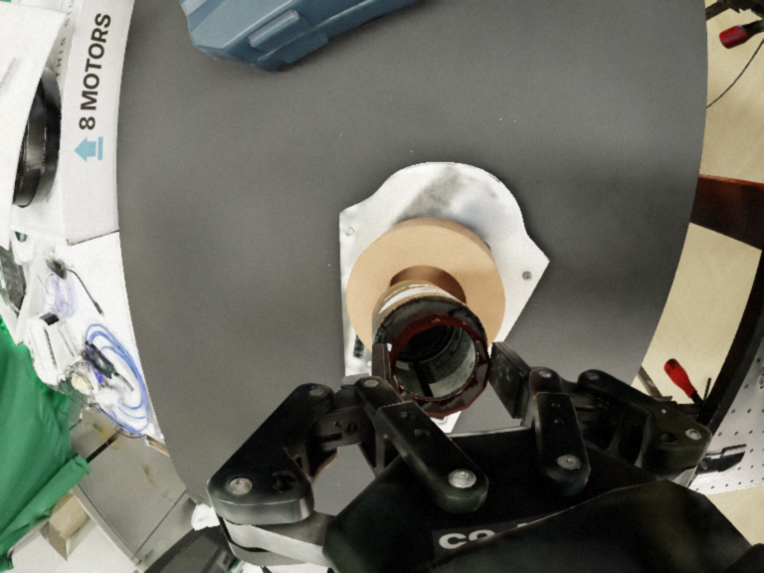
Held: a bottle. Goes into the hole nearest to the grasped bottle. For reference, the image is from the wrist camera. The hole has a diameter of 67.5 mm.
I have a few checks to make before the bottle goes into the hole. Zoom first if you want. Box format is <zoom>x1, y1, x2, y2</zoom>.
<zoom>340, 230, 610, 500</zoom>
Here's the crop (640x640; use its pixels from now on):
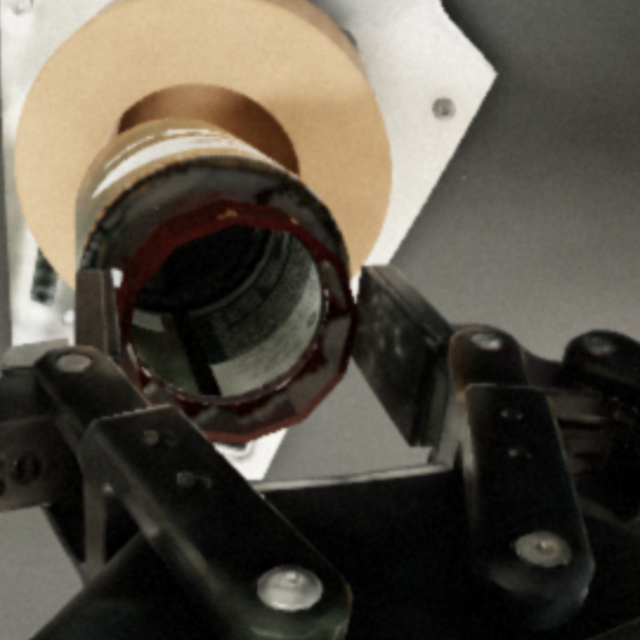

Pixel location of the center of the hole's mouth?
(198, 181)

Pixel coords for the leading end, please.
(172, 213)

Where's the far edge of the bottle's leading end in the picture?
(150, 299)

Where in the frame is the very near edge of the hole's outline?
(227, 88)

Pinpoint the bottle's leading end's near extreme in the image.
(195, 123)

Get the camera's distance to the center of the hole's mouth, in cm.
28.0 cm

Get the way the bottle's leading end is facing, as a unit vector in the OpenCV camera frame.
[-0.03, -0.12, 0.99]

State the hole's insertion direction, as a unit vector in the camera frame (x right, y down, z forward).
[0.22, -0.33, 0.92]

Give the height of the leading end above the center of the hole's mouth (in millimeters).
11.4

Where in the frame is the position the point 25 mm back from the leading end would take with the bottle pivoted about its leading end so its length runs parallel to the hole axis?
(160, 248)

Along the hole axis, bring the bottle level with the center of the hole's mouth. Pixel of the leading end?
(177, 199)

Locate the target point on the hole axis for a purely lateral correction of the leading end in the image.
(194, 194)

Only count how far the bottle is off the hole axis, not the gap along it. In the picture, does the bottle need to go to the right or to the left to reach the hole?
It needs to go to the right.

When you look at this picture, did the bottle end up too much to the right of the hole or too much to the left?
left

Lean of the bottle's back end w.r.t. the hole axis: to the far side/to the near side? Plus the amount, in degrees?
16.2 degrees to the near side

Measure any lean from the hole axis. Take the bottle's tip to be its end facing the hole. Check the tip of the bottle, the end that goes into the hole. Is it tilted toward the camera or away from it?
Away from it

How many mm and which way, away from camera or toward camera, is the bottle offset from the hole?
8.6 mm away from the camera.
